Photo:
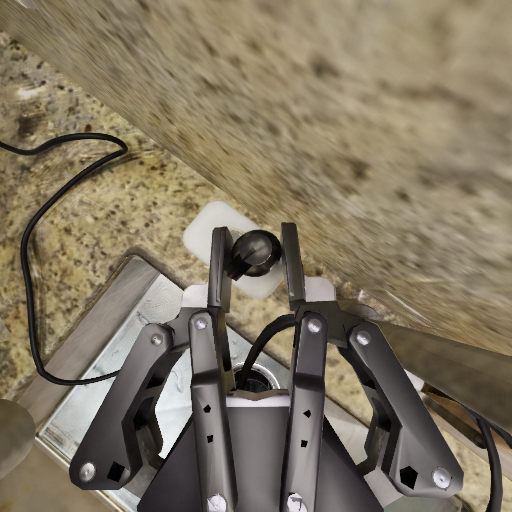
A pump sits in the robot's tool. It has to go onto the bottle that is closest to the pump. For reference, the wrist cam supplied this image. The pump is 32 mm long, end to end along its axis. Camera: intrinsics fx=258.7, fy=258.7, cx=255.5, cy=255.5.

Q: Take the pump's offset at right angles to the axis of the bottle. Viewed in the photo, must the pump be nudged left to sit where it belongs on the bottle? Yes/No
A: Yes
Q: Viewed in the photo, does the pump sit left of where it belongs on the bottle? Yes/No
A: No
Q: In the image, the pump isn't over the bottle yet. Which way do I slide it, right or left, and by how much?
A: Left, 13.2 mm
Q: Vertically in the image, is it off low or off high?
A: Low
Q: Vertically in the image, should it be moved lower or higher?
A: Higher
